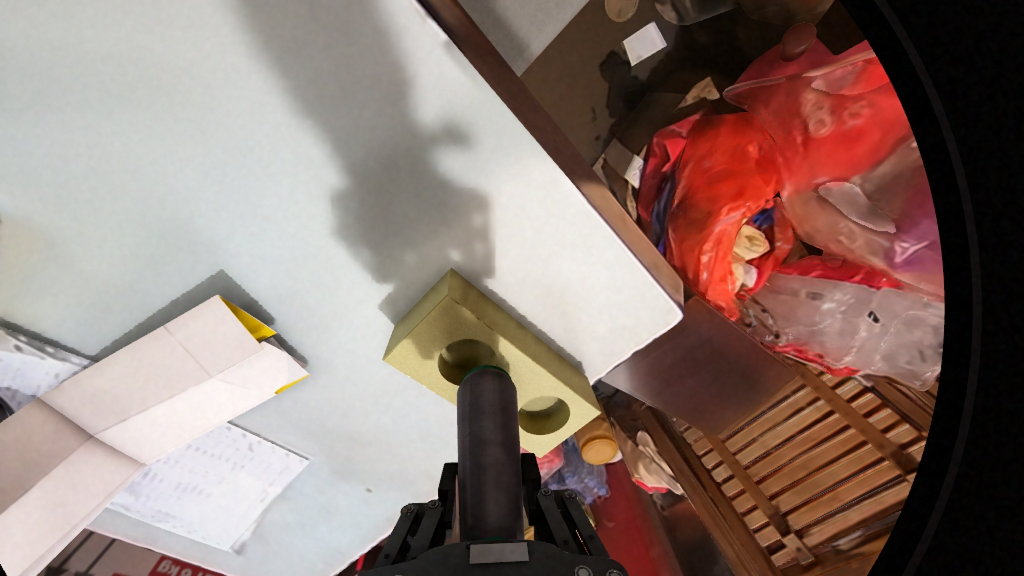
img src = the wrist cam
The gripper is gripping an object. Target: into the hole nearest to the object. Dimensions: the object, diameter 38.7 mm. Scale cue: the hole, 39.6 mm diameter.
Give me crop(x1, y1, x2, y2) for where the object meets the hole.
crop(310, 216, 670, 576)
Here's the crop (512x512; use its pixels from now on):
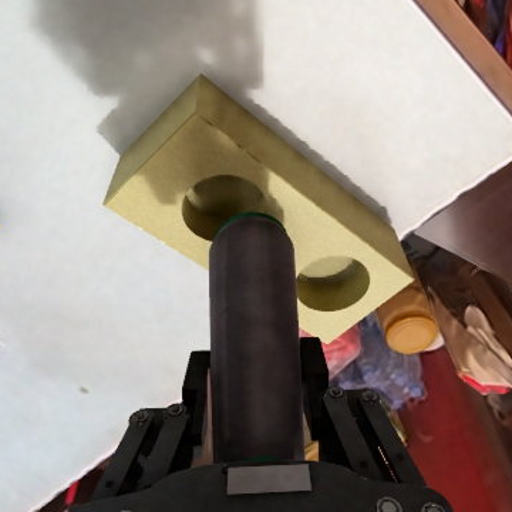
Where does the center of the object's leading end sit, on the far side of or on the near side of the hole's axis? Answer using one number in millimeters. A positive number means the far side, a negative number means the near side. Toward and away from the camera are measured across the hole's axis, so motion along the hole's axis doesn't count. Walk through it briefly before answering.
Leading end at [251, 241], hole at [224, 210]
Gap along the axis ≈ 6.6 mm
Pushed straight in, it lands at [251, 232]
Its miss has a component of 22.8 px to the far side
Scale that way ≈ 1.67 px/mm
Offset = 22.8 / 1.67 = 13.7 mm
Final answer: +13.7
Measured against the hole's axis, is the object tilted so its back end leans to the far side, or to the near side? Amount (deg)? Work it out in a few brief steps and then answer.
Leading end at [251, 241]
50 mm back along its center line: [254, 331]
If it were straight, that would be at [254, 333]
The difference has a component of 1.8 px to the near side
At about 1.82 px/mm, that's 1.8 / 1.82 = 1.0 mm
Its back end leans asin(1.0 / 50) = 1° that way, so its leading end points to the far side
Final answer: near side, 1 degree
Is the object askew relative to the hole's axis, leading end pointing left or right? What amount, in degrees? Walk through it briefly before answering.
Leading end at [251, 241]
50 mm back along its center line: [254, 331]
If it were straight, that would be at [254, 333]
The difference has a component of 0.1 px left
At about 2.64 px/mm, that's 0.1 / 2.64 = 0.0 mm
Its back end leans asin(0.0 / 50) = 0° that way
Final answer: 0 degrees
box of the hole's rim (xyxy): [181, 174, 267, 243]
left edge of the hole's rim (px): [181, 211]
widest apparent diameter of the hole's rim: 86 px
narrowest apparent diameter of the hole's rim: 68 px
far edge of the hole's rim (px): [225, 243]
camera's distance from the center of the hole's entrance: 24.5 cm
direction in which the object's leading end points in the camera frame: [-0.09, -0.43, 0.90]
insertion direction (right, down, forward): [-0.09, -0.45, 0.89]
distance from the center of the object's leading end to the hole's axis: 18.4 mm
